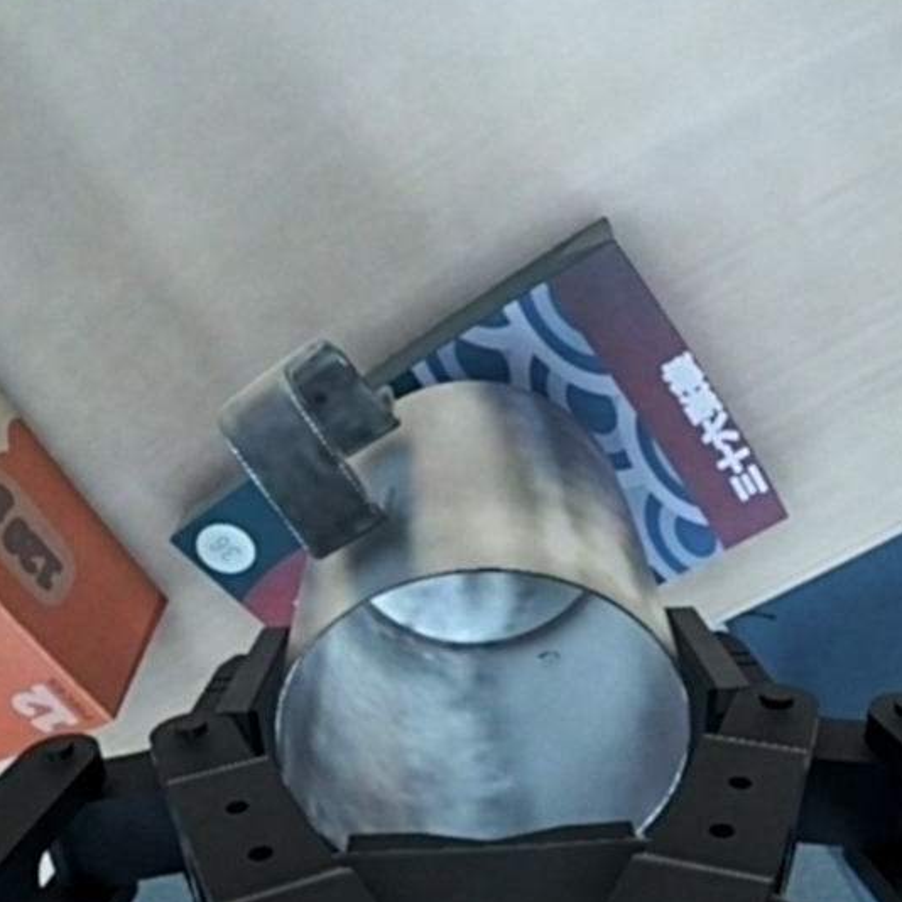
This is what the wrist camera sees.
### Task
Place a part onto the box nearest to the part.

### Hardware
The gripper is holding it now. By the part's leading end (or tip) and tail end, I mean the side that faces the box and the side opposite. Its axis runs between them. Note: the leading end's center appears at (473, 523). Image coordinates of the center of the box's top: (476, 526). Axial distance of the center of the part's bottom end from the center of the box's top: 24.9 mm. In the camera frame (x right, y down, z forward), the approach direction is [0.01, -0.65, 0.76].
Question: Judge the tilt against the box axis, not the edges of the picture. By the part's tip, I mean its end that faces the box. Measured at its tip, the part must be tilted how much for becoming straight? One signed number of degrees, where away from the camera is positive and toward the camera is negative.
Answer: -11°

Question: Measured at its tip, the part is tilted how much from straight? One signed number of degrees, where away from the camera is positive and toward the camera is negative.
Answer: +11°

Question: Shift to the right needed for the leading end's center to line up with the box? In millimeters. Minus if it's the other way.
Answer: 1

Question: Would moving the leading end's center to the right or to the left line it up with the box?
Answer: Right

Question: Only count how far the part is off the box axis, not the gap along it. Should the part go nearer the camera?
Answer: No

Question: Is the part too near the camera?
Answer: Yes

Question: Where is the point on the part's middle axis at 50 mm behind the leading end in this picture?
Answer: (479, 642)

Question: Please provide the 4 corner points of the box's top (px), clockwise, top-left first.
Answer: (165, 541), (621, 230), (790, 519), (379, 726)

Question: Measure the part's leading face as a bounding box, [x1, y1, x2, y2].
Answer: [325, 379, 619, 648]

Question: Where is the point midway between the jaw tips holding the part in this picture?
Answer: (480, 668)

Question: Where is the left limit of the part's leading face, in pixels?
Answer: (326, 527)

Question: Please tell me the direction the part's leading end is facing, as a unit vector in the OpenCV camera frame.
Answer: [0.00, -0.50, 0.87]

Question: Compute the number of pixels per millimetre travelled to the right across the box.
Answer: 3.8

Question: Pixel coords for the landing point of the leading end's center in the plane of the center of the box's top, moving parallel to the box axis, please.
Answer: (472, 466)

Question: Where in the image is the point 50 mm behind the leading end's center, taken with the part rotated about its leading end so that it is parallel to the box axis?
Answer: (475, 683)
